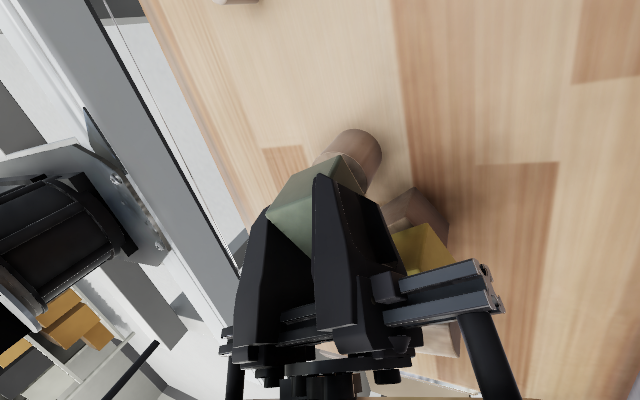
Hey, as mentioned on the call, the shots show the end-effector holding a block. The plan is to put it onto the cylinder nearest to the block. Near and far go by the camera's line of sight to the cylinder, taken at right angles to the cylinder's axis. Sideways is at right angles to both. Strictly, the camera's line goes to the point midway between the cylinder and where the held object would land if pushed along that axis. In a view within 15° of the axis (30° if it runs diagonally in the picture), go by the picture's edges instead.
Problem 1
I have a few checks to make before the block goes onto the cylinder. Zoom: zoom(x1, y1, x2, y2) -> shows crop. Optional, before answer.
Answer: zoom(280, 120, 410, 250)
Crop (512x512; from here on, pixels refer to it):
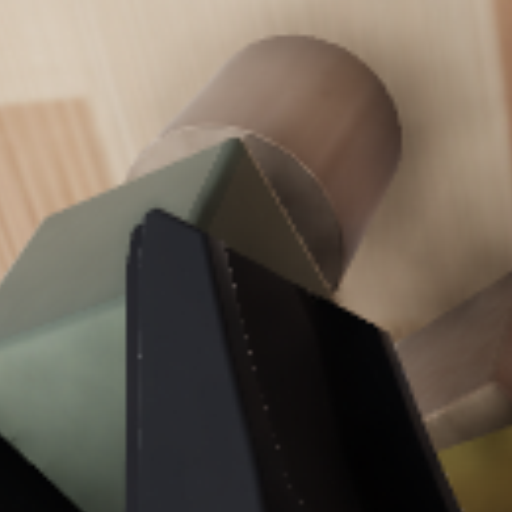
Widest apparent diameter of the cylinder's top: 242 px
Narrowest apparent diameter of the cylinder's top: 195 px
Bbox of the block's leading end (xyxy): [36, 130, 363, 398]
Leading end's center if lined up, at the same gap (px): x=197, y=278
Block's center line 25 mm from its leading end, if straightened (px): x=101, y=413
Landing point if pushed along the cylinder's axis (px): x=228, y=237
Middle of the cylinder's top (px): x=226, y=238
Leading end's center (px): x=199, y=278
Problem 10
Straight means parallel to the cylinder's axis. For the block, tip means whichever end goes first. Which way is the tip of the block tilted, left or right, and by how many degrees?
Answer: Left, 8 degrees
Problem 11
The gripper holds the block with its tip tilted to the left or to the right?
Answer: The tip is tilted to the left.
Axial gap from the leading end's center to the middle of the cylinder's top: 9.2 mm
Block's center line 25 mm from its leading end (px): x=135, y=429
